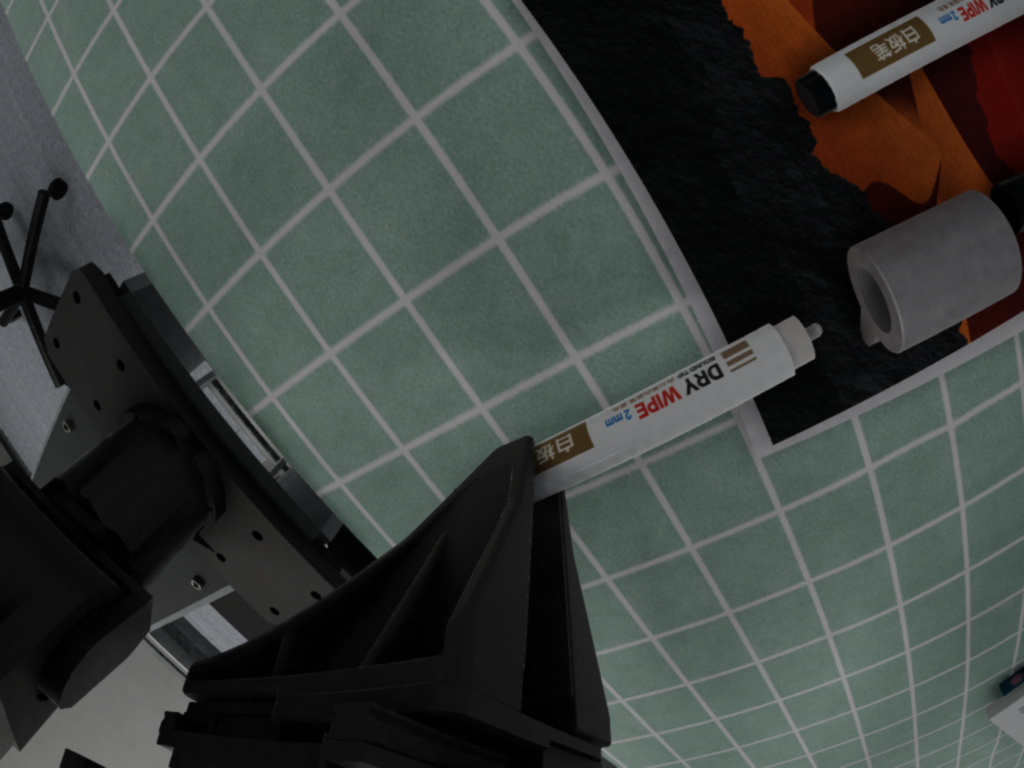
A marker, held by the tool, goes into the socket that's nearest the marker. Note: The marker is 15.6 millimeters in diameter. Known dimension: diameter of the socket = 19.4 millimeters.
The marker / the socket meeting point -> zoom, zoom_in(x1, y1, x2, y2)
zoom_in(590, 140, 900, 450)
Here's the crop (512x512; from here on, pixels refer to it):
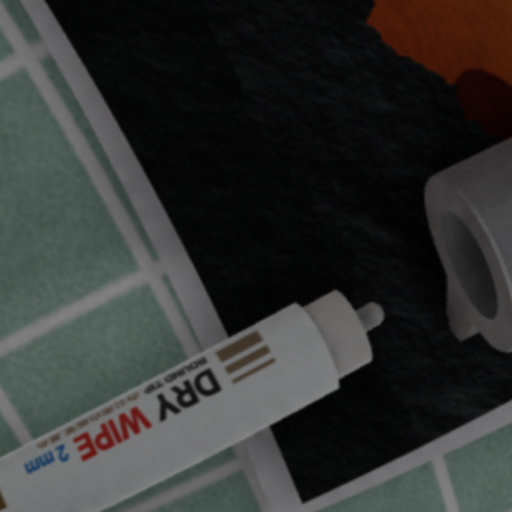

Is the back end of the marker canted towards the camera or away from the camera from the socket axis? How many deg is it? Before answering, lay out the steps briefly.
Leading end at (382, 309)
50 mm back along its center line: (120, 448)
If it were straight, that would be at (114, 430)
The difference has a component of 3.5 px towards the camera
At about 0.81 px/mm, that's 3.5 / 0.81 = 4.3 mm
Its back end leans asin(4.3 / 50) = 5° that way, so its leading end points away from the camera
Answer: towards, 5°

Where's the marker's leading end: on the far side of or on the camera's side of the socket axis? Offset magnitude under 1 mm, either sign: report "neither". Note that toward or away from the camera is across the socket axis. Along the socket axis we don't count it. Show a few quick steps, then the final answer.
Leading end at (382, 309), socket at (468, 265)
Gap along the axis ≈ 17.5 mm
Pushed straight in, it lands at (469, 267)
Its miss has a component of 0.1 px away from the camera
Scale that way ≈ 1.71 px/mm
Offset = 0.1 / 1.71 = 0.1 mm
Answer: neither

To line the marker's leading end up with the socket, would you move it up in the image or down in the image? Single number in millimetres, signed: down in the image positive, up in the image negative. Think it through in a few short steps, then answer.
Leading end at (382, 309), socket at (468, 265)
Gap along the axis ≈ 17.5 mm
Pushed straight in, it lands at (469, 267)
Its miss has a component of 2.1 px down in the image
Scale that way ≈ 6.1 px/mm
Offset = 2.1 / 6.1 = 0.3 mm
Answer: -0.3
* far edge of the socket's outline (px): (454, 272)
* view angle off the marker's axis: 74°
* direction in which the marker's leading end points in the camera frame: [0.85, -0.45, -0.28]
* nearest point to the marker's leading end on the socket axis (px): (381, 307)
